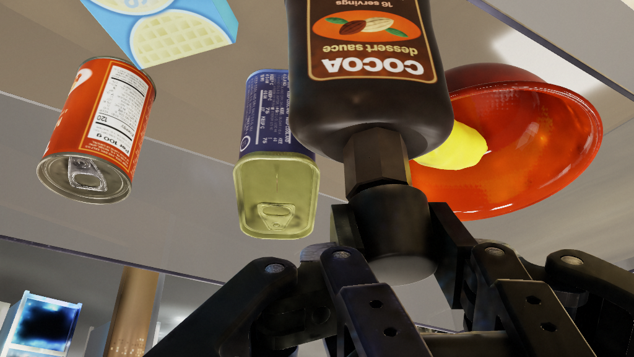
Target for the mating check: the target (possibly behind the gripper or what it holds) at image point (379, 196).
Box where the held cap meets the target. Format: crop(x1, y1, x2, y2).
crop(320, 150, 460, 290)
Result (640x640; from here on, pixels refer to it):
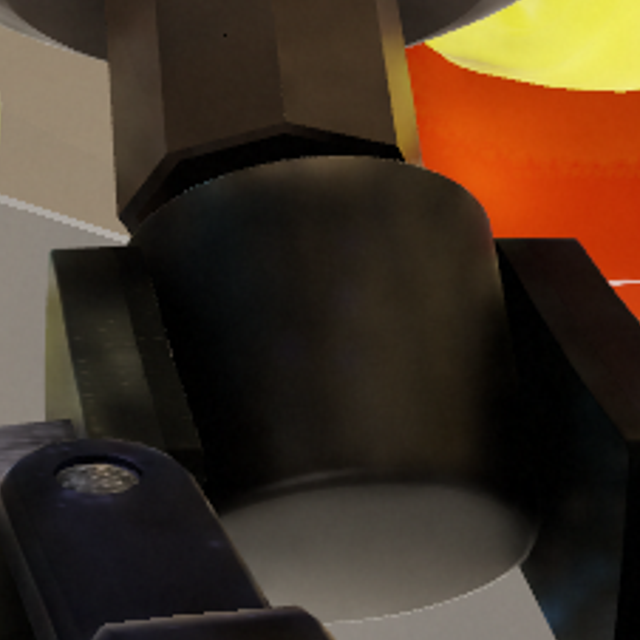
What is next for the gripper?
Shift the held cap 2.0 mm left and 2.4 mm towards the camera. Then slide it straight on.
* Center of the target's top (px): (273, 213)
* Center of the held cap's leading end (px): (303, 253)
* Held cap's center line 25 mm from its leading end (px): (341, 542)
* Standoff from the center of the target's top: 2.6 mm
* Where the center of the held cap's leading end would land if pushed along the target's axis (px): (299, 226)
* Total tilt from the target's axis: 2.0°
